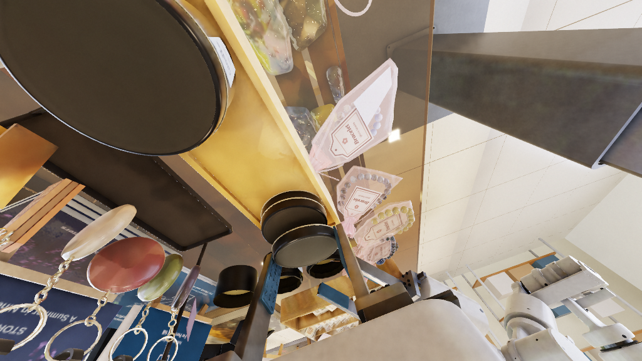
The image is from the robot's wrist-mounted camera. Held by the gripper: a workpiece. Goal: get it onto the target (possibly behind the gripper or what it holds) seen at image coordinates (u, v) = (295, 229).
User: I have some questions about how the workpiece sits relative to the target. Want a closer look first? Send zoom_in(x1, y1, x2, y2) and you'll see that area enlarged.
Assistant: zoom_in(230, 160, 370, 300)
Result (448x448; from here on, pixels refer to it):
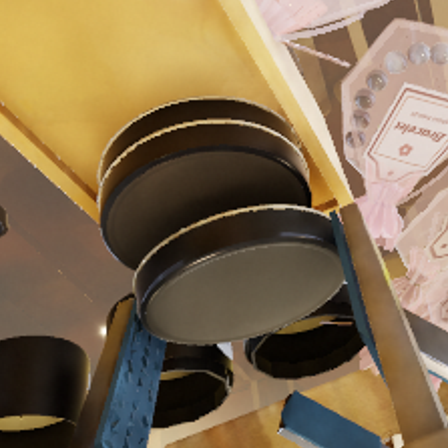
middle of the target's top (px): (210, 222)
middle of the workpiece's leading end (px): (242, 266)
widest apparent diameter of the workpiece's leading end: 217 px
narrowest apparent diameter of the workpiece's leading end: 101 px
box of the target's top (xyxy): [99, 147, 312, 284]
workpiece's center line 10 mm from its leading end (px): (248, 296)
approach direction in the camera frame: [-0.20, -0.59, 0.78]
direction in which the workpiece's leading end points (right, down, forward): [-0.26, -0.68, 0.69]
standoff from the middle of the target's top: 7.0 mm
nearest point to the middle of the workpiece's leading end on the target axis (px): (212, 241)
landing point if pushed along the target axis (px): (239, 248)
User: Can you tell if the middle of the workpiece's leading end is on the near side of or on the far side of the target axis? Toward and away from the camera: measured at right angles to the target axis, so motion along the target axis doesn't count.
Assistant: far side
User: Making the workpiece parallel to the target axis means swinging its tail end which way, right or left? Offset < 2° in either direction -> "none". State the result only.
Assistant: left
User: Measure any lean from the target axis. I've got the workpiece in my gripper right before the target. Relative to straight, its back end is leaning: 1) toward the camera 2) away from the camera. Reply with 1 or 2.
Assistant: 2
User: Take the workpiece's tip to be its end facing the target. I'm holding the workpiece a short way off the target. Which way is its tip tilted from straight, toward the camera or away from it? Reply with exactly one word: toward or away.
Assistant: toward
